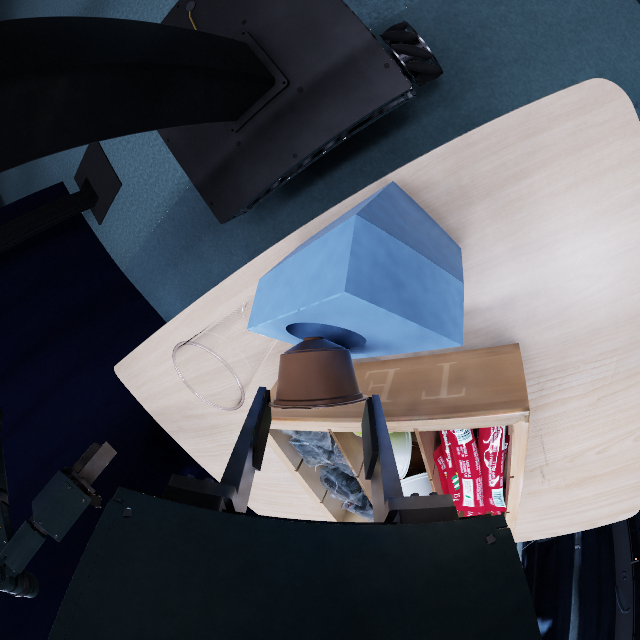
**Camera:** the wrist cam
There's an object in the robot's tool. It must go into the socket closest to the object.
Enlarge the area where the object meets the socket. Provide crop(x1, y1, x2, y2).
crop(200, 250, 400, 450)
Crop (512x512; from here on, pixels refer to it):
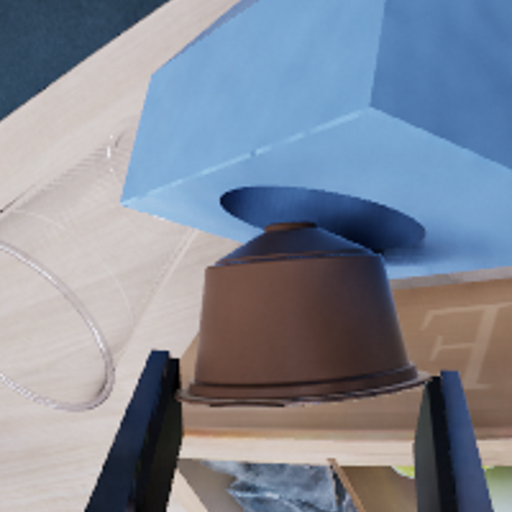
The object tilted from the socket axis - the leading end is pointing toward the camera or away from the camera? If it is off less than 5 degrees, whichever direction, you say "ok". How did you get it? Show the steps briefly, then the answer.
If it were straight, the object would be seen about 76° from end-on
It's seen about 85° from end-on
Its back end leans 85 - 76 = 9° away from the camera, so its leading end points toward the camera
Final answer: toward
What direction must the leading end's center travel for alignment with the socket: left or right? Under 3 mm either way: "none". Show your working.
Leading end at [291, 223], socket at [322, 220]
Gap along the axis ≈ 1.7 mm
Pushed straight in, it lands at [292, 216]
Its miss has a component of 30.0 px left
Scale that way ≈ 4.68 px/mm
Offset = 30.0 / 4.68 = 6.4 mm
Final answer: right
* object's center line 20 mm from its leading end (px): [297, 317]
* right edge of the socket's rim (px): [424, 238]
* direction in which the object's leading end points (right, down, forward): [-0.08, -0.99, 0.14]
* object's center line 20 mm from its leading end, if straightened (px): [274, 315]
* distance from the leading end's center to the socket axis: 6.5 mm
